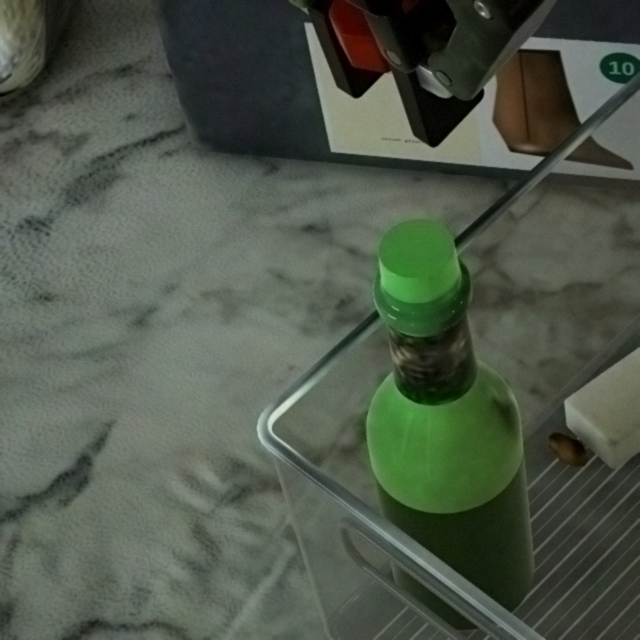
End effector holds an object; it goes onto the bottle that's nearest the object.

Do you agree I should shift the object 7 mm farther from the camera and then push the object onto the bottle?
No. That move goes the wrong way. Swing the object's back end 8° right and 7° farther from the camera, pivoting on its leading end. Shift the object 7 mm closer to the camera. Then slide it straight on.
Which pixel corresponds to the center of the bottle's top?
(416, 248)
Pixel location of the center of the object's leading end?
(385, 33)
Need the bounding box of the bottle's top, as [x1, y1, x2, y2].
[377, 218, 454, 278]
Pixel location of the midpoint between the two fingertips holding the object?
(411, 91)
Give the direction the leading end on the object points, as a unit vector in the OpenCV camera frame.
[0.26, 0.48, 0.84]
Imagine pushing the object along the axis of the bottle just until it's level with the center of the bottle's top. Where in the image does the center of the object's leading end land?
(414, 228)
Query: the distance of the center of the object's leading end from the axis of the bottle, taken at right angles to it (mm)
7
